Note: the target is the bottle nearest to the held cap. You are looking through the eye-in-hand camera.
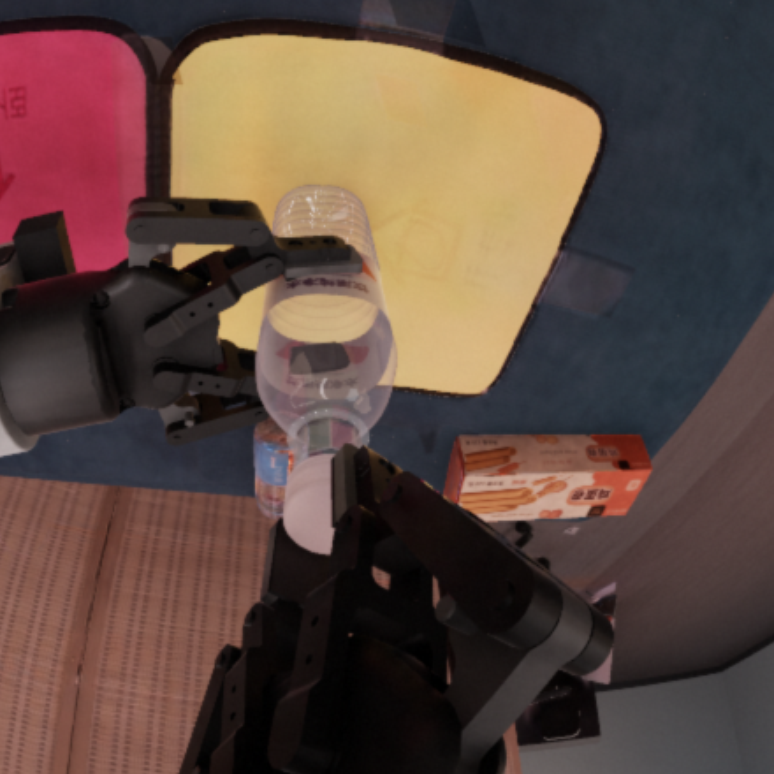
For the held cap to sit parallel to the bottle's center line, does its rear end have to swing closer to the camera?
No

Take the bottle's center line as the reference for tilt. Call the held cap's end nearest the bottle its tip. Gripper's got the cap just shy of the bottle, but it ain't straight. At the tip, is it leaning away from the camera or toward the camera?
Away

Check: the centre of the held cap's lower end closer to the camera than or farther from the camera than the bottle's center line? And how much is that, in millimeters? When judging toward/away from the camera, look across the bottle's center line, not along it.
Closer, 0.2 mm

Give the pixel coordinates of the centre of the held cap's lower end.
[330, 491]

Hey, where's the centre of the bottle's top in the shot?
[329, 469]

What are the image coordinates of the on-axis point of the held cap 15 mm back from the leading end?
[330, 518]

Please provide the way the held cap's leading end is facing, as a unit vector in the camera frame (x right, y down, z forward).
[0.04, -0.58, 0.81]

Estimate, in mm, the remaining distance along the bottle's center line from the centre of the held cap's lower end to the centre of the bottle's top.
9.8 mm

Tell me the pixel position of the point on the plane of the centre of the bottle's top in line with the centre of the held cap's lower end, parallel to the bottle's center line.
[330, 469]

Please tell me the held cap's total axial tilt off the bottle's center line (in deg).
16.5°
